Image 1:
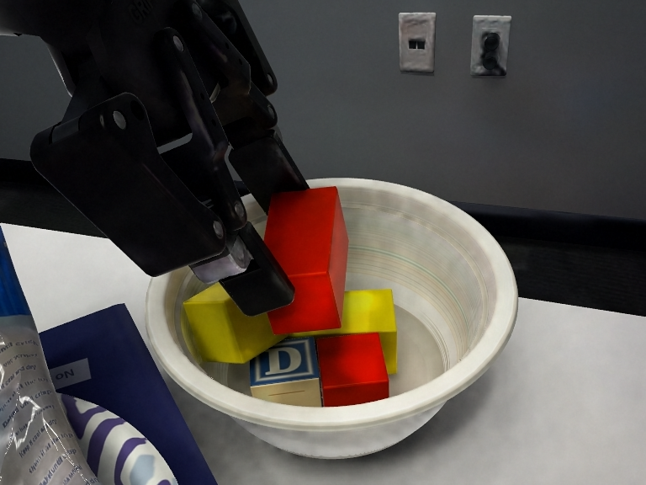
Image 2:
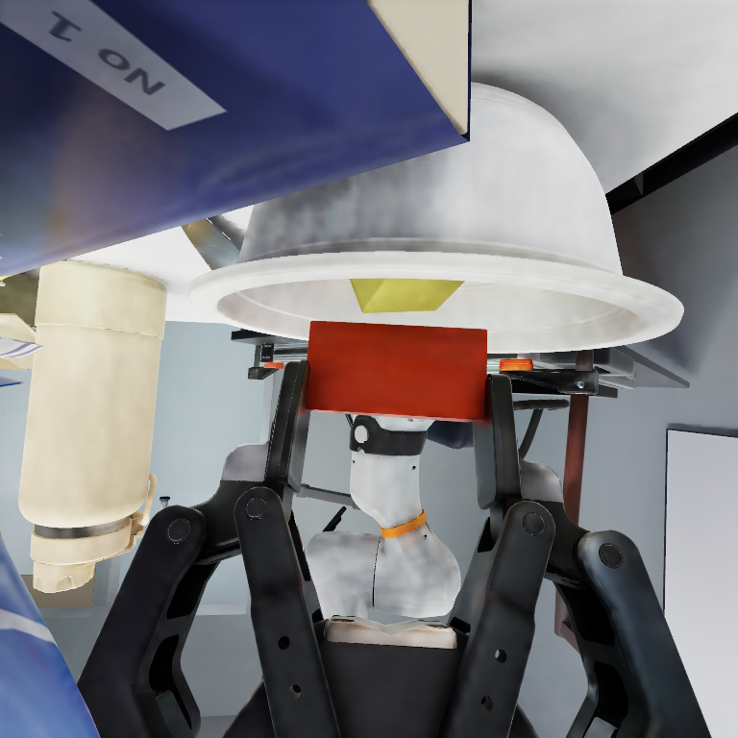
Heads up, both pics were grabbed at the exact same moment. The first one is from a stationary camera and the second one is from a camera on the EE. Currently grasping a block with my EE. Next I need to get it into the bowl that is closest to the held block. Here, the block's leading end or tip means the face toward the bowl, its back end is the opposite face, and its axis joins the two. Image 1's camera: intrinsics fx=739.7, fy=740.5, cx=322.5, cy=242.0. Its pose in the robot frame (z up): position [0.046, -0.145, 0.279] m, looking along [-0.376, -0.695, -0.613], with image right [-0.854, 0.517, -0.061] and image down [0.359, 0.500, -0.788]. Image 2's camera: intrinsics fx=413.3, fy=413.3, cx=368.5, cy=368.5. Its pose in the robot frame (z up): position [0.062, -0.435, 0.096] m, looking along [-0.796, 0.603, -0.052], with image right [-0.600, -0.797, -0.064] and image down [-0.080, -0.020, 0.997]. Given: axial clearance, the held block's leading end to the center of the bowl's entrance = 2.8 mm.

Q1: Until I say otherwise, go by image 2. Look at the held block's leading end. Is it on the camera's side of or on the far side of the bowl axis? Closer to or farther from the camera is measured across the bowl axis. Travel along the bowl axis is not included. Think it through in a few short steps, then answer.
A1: Image 2: leading end at (397, 333), bowl at (416, 329)
Image 1: leading end at (313, 284), bowl at (329, 278)
Let g be the gap along the axis, d the offset away from image 2's camera, and s the offset to the right in image 2
s ≈ -6.8 mm
In image 2 it looks 1.7 mm out along the axis: 0.99 g + 0.15 d = 1.7
In image 1 it looks -6.8 mm across the axis (right is positive): 1.0 d + 0.06 s = -6.8
Solving: g = 2.7 mm, d = -6.4 mm
So: Camera's side
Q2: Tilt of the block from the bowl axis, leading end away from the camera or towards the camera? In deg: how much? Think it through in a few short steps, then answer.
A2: If it were straight, the block would be seen about 82° from end-on
It's seen about 76° from end-on
Its back end leans 82 - 76 = 6° towards the camera, so its leading end points away from the camera
So: Away, 6°
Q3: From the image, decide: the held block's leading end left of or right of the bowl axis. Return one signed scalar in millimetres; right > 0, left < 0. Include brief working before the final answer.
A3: Leading end at (397, 333), bowl at (416, 329)
Gap along the axis ≈ 2.8 mm
Pushed straight in, it lands at (397, 325)
Its miss has a component of 18.8 px left
Scale that way ≈ 2.75 px/mm
Offset = 18.8 / 2.75 = 6.8 mm
So: -6.8
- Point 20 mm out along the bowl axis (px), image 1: (326, 241)
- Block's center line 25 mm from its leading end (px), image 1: (303, 238)
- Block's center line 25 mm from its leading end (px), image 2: (393, 403)
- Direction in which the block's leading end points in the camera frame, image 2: [0.07, -0.99, 0.15]
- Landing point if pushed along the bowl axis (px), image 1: (314, 289)
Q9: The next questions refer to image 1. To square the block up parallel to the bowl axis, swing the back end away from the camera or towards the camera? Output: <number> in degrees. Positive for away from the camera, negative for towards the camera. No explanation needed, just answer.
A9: -1
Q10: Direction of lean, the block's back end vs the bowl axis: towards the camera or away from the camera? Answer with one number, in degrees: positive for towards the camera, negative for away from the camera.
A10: -1
